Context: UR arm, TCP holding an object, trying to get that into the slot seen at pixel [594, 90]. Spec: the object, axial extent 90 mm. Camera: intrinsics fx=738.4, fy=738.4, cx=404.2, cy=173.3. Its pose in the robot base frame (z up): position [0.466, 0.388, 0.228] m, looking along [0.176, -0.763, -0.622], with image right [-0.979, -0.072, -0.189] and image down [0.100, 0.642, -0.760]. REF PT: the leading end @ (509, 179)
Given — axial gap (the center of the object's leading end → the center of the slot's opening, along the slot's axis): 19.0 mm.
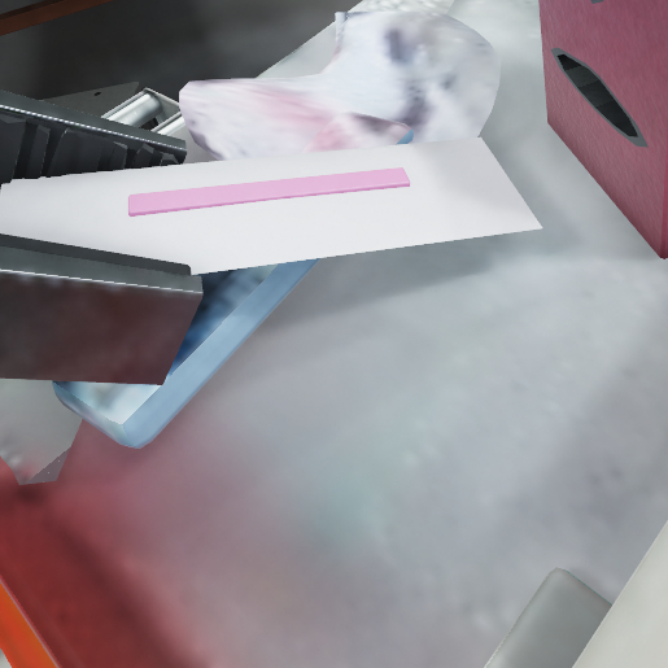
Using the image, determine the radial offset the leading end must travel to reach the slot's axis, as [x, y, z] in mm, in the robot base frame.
[0.4, -1.0, 12.7]

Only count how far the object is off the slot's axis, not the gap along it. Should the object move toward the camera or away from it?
toward

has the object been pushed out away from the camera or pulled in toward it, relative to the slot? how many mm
pushed out away from the camera, 7.3 mm

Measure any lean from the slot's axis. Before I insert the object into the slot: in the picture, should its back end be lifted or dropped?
Dropped

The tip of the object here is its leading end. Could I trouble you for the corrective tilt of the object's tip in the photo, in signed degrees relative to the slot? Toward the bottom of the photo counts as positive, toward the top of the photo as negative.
-13°

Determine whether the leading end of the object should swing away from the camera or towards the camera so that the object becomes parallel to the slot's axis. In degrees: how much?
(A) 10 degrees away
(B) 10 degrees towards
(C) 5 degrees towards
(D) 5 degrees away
B

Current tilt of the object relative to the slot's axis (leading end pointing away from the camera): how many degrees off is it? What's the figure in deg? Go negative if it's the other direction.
10

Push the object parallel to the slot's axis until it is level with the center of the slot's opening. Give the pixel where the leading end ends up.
(598, 147)

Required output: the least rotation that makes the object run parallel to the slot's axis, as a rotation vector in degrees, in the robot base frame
[-6, 15, 0]

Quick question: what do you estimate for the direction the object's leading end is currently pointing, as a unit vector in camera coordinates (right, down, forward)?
[0.95, -0.10, 0.28]

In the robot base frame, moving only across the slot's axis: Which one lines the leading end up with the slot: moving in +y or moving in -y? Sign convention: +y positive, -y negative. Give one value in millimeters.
-1.0

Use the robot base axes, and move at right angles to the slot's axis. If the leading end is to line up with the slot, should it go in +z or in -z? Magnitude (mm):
+z, 12.7 mm

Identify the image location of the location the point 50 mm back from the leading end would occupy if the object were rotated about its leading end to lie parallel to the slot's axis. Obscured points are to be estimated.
(260, 268)

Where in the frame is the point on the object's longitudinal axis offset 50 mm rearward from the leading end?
(246, 207)

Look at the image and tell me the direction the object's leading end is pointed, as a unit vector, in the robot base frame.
[-0.89, -0.35, -0.28]
